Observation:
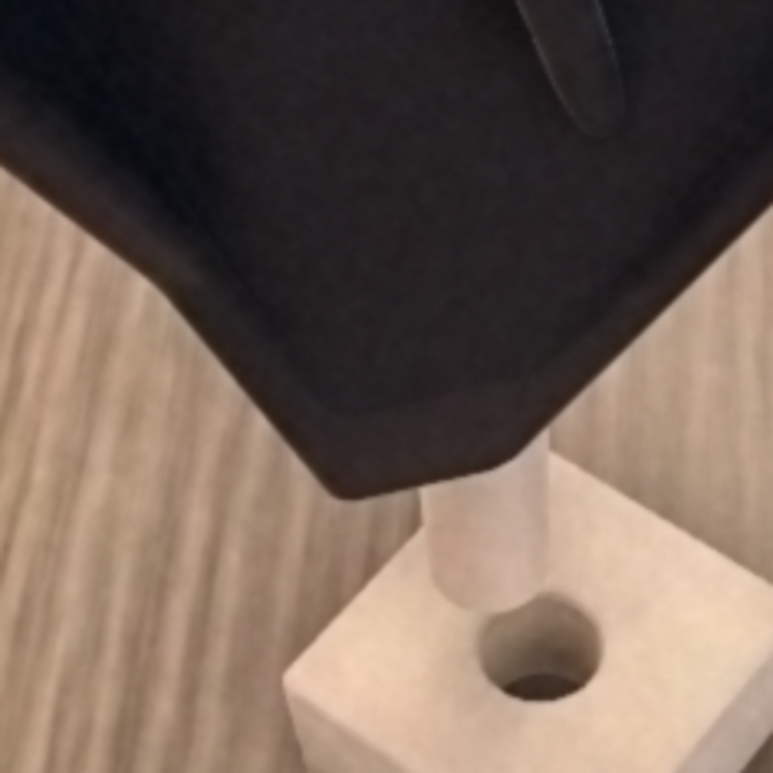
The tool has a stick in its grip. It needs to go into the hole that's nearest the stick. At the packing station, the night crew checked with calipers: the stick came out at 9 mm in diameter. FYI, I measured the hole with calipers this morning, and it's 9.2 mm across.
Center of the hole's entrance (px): (539, 643)
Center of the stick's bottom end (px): (489, 564)
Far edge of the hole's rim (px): (535, 590)
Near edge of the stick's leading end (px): (492, 616)
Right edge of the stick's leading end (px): (550, 560)
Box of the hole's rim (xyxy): [478, 591, 602, 698]
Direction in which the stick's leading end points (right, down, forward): [0.13, 0.56, 0.82]
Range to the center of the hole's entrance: 13.9 cm
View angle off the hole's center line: 30 degrees
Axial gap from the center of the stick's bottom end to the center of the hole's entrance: 0.008 m
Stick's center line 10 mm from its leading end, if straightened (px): (482, 486)
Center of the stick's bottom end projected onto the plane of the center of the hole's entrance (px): (494, 617)
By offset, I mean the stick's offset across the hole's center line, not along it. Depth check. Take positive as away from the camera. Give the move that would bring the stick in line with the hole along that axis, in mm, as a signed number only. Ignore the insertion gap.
-3
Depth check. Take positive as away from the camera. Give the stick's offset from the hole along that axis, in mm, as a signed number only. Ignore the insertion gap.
+3
